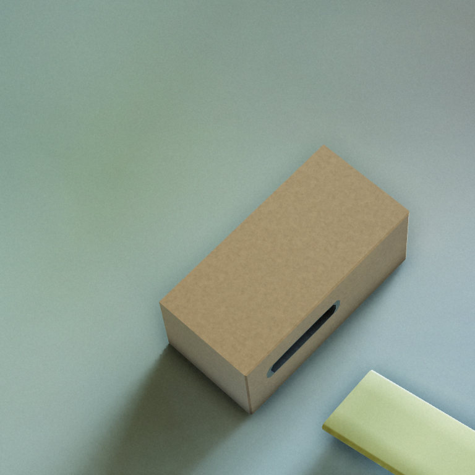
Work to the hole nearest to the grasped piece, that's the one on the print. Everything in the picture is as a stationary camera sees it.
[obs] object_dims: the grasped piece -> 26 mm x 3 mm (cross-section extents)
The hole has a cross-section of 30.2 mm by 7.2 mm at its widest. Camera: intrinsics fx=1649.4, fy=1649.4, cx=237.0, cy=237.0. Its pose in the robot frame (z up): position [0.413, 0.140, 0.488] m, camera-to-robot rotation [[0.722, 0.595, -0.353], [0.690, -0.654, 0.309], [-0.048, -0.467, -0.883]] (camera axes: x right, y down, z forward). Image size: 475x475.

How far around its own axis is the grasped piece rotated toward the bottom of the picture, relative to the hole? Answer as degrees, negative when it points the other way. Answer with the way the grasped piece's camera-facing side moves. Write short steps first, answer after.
Across its leading end, its midline runs from (321, 428) to (372, 370)
Matched to the hole, that would run from (322, 429) to (371, 368)
So it's rolled about 5° toward the top of the picture
Answer: -5
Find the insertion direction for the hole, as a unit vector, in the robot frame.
[-1.00, 0.00, 0.00]
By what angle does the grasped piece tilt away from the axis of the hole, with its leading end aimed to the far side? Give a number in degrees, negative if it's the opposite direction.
9
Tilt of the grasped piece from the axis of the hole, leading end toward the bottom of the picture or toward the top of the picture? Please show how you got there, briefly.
Leading end at (347, 399)
30 mm back along its center line: (424, 446)
If it were straight, that would be at (419, 460)
The difference has a component of 13.8 px toward the top of the picture
At about 3.24 px/mm, that's 13.8 / 3.24 = 4.3 mm
Its back end leans asin(4.3 / 30) = 8° that way, so its leading end points toward the bottom of the picture
Answer: Down
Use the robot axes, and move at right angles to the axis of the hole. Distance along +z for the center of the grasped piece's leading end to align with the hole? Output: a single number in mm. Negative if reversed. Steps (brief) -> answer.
Move toward the bottom of the picture ≈ -5.7 mm, along [0.00, -0.95, -0.30]
Move to the far side ≈ -8.9 mm, along [0.00, 0.30, -0.95]
z: -5.7 × -0.3 + -8.9 × -0.95 = 10.2 mm
Answer: 10.2
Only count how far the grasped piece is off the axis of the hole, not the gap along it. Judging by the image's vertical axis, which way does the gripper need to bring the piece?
Up
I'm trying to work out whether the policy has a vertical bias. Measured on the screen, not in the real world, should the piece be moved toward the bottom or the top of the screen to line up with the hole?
Top
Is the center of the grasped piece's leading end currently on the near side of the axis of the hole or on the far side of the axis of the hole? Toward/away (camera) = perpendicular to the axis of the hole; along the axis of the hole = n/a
Far side
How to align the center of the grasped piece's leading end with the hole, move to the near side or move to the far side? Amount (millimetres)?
Near side, 8.9 mm
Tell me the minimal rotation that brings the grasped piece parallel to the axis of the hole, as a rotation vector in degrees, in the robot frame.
[0, 11, -5]
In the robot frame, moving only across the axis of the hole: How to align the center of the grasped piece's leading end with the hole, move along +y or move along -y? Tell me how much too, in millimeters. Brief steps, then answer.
Move toward the bottom of the picture ≈ -5.7 mm, along [0.00, -0.95, -0.30]
Move to the far side ≈ -8.9 mm, along [0.00, 0.30, -0.95]
y: -5.7 × -0.95 + -8.9 × 0.3 = 2.7 mm
Answer: +y, 2.7 mm
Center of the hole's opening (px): (303, 338)
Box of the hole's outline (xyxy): [270, 301, 335, 375]
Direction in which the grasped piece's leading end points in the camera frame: [-0.76, -0.43, 0.49]
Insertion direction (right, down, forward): [-0.72, -0.59, 0.35]
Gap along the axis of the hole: 21.1 mm
